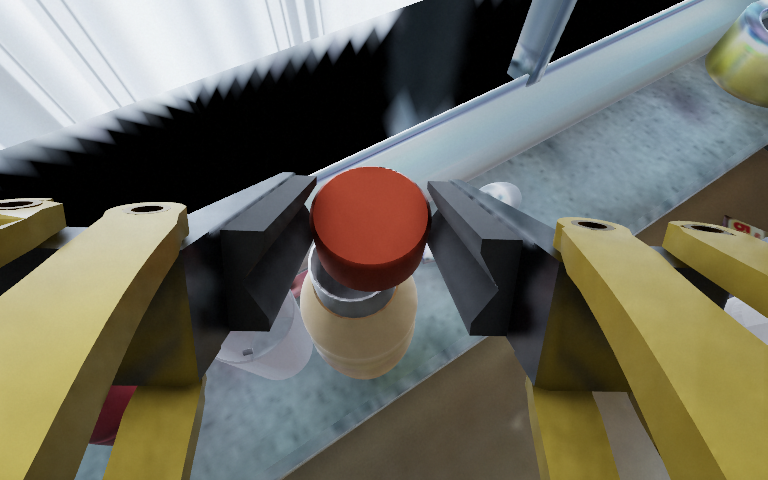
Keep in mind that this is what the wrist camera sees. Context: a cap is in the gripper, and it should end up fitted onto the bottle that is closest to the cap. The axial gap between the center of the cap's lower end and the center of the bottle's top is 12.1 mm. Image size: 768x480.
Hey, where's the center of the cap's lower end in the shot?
[370, 240]
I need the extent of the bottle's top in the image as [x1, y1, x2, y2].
[307, 221, 398, 303]
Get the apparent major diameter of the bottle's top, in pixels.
91
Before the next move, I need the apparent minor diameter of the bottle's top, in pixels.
81
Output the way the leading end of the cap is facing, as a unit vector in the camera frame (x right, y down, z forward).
[-0.03, 0.46, 0.88]
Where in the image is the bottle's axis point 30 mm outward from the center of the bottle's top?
[347, 221]
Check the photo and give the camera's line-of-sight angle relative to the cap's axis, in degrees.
28
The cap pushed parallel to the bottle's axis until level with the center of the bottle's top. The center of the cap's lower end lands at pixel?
[371, 254]
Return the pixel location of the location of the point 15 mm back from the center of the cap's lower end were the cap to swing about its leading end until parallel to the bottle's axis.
[369, 219]
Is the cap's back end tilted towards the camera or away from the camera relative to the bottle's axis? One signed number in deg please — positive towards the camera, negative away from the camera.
1
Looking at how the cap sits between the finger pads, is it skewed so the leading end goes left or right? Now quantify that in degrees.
1° right
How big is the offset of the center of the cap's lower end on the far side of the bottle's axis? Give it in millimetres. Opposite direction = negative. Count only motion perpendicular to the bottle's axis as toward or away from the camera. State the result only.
2
